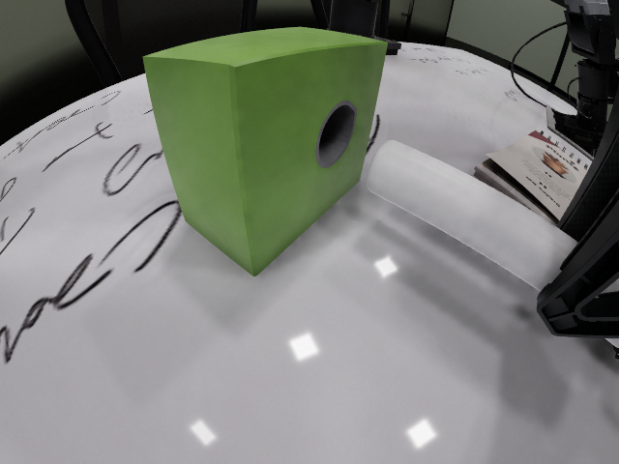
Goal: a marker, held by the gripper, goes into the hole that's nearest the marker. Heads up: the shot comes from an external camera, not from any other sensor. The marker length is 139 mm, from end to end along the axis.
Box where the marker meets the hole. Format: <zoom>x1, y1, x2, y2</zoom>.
<zoom>259, 10, 619, 370</zoom>
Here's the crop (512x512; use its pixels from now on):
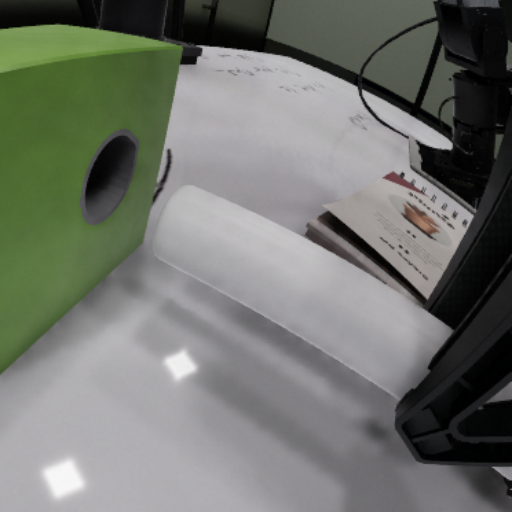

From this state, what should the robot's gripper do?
Tilt the marker's tail end 5° away from the viewer, pivoting on its leading end. Shift the marker 3.4 mm toward the top of the picture and 9.7 mm toward the viewer. Then push it straight in.
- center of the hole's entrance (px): [112, 176]
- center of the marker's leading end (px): [170, 219]
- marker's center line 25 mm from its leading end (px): [279, 274]
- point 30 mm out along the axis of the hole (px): [256, 242]
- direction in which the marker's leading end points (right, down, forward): [-0.76, -0.48, 0.43]

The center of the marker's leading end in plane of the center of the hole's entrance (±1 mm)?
no
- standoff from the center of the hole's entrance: 11.5 mm
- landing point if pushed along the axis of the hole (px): [123, 198]
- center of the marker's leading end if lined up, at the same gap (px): [164, 198]
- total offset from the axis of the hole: 10.3 mm
